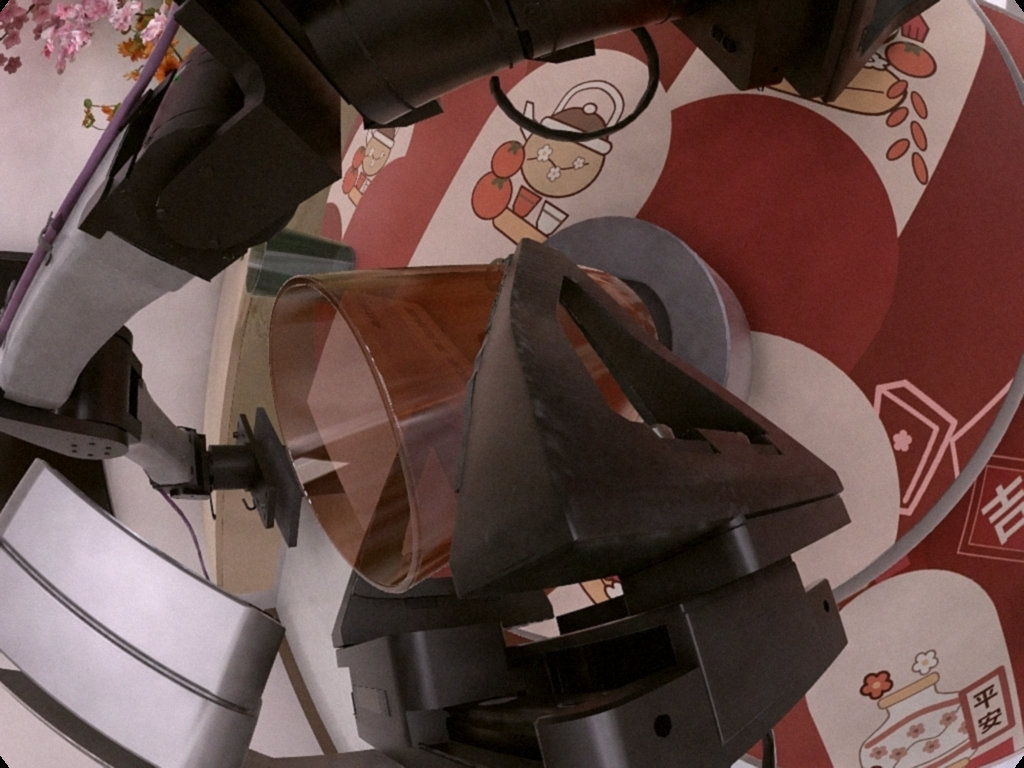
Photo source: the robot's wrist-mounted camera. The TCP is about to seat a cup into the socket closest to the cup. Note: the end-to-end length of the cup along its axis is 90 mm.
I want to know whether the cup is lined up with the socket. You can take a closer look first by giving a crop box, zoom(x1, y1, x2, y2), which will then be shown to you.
zoom(150, 20, 760, 630)
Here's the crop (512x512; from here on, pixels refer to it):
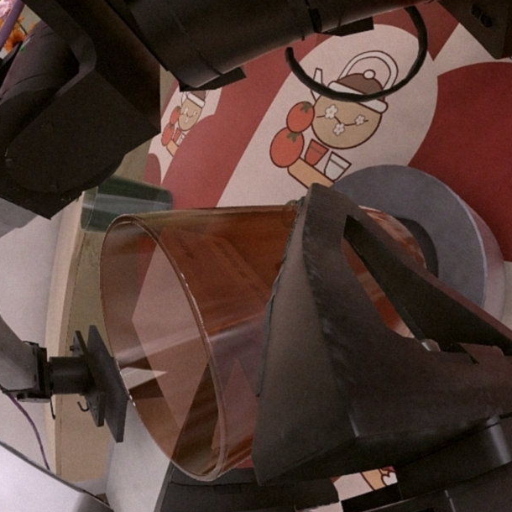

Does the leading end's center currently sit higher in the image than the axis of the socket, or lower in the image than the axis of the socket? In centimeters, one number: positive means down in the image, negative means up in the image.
0.20

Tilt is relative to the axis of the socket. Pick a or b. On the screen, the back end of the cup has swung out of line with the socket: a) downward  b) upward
a

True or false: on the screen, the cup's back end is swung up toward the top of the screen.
False

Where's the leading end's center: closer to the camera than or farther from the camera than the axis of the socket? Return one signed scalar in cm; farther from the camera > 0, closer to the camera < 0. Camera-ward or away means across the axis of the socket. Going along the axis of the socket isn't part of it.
-0.37

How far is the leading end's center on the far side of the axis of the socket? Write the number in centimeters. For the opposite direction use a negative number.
-0.37

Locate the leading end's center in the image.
[357, 283]

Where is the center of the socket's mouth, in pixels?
[367, 280]

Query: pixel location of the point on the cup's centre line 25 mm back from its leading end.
[316, 296]

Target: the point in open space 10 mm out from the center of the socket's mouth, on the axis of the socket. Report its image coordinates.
[354, 277]

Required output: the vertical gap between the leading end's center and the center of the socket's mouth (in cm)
1.29

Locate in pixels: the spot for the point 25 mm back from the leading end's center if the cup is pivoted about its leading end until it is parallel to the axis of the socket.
[316, 276]

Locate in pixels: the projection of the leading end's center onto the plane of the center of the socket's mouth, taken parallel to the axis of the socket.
[373, 285]

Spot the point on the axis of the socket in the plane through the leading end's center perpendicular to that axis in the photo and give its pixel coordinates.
[350, 277]
